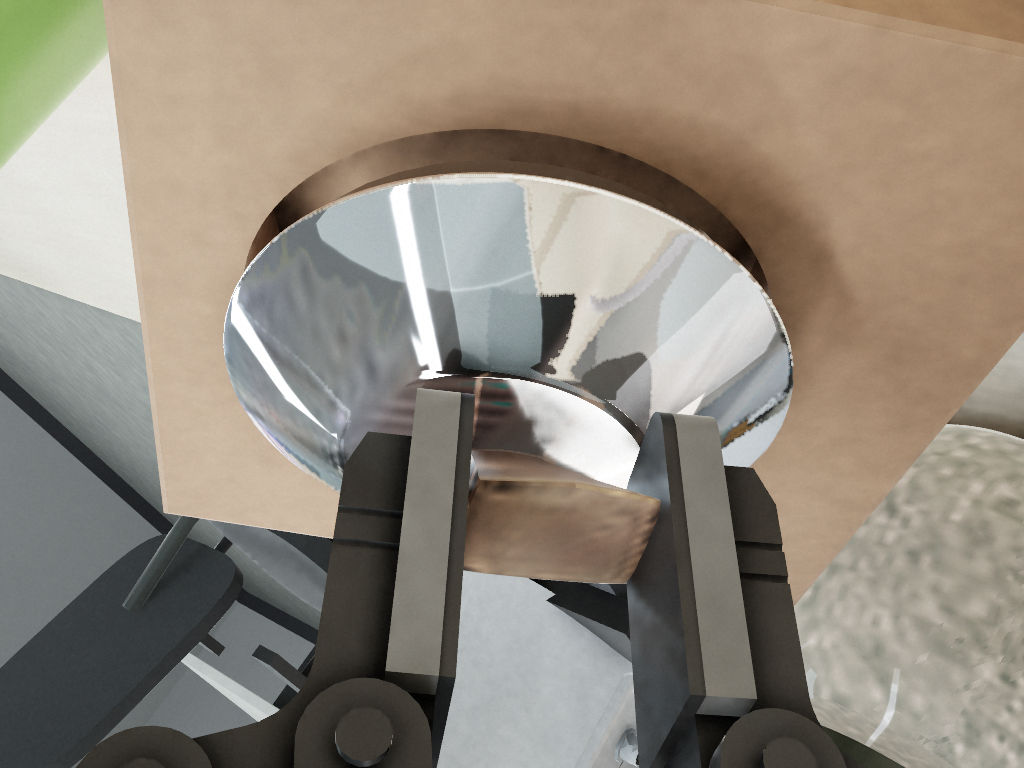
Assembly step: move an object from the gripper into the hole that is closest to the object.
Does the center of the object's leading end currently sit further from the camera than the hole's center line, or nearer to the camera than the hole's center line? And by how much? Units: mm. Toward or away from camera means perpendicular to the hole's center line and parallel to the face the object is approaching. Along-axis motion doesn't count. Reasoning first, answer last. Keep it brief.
Leading end at (509, 350), hole at (505, 334)
Gap along the axis ≈ 10.2 mm
Pushed straight in, it lands at (514, 297)
Its miss has a component of 37.2 px nearer to the camera
Scale that way ≈ 4.27 px/mm
Offset = 37.2 / 4.27 = 8.7 mm
Answer: Nearer, 8.7 mm
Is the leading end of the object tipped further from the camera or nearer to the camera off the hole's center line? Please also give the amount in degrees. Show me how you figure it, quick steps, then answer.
Leading end at (509, 350)
30 mm back along its center line: (491, 527)
If it were straight, that would be at (492, 529)
The difference has a component of 2.3 px nearer to the camera
At about 3.94 px/mm, that's 2.3 / 3.94 = 0.6 mm
Its back end leans asin(0.6 / 30) = 1° that way, so its leading end points further from the camera
Answer: Further, 1°
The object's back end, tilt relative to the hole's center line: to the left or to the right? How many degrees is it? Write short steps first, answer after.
Leading end at (509, 350)
30 mm back along its center line: (491, 527)
If it were straight, that would be at (492, 529)
The difference has a component of 0.7 px to the left
At about 7.75 px/mm, that's 0.7 / 7.75 = 0.1 mm
Its back end leans asin(0.1 / 30) = 0° that way
Answer: 0°
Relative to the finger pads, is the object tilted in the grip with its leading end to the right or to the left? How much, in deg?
Right, 3°
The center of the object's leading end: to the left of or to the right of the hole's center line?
Right
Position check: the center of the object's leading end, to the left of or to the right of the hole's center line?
Right
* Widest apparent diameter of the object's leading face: 498 px
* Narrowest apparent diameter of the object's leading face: 325 px
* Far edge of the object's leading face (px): (495, 486)
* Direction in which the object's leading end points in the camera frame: [0.07, -0.78, 0.62]
